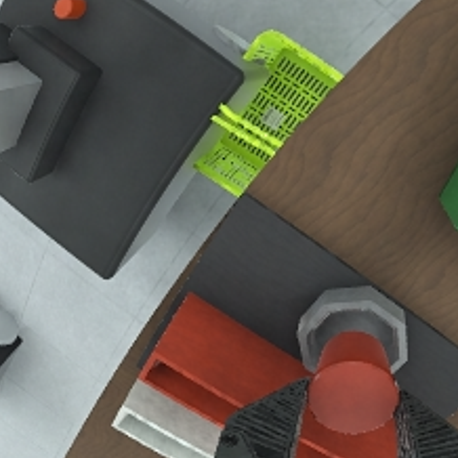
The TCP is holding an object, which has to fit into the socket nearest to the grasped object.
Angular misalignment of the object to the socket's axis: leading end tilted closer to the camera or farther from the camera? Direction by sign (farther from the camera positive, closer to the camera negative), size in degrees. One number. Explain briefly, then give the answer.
Leading end at (353, 358)
30 mm back along its center line: (353, 395)
If it were straight, that would be at (352, 400)
The difference has a component of 4.6 px closer to the camera
At about 1.64 px/mm, that's 4.6 / 1.64 = 2.8 mm
Its back end leans asin(2.8 / 30) = 5° that way, so its leading end points farther from the camera
So: +5
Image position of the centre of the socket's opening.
(353, 348)
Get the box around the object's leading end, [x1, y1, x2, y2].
[321, 330, 386, 384]
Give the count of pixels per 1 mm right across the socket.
2.0
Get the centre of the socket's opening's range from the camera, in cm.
22.2 cm
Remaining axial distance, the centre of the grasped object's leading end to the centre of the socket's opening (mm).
6.5 mm
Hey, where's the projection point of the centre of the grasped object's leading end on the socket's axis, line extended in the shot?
(353, 355)
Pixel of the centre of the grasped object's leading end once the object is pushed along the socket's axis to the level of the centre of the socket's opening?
(354, 350)
